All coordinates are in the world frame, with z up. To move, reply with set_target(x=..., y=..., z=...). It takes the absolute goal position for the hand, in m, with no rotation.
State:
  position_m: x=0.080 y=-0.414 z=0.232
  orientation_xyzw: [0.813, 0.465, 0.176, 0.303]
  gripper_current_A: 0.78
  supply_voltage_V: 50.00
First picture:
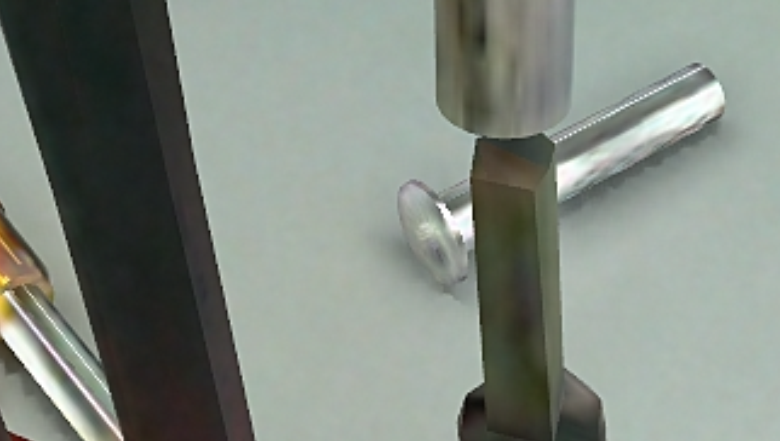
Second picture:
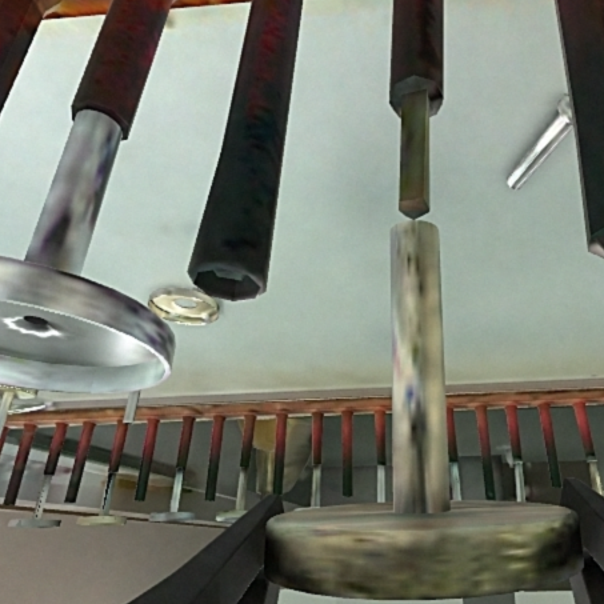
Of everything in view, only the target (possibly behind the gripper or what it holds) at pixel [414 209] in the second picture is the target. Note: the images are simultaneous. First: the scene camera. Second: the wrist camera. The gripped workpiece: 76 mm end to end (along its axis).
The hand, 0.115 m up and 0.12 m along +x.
set_target(x=0.200, y=-0.414, z=0.347)
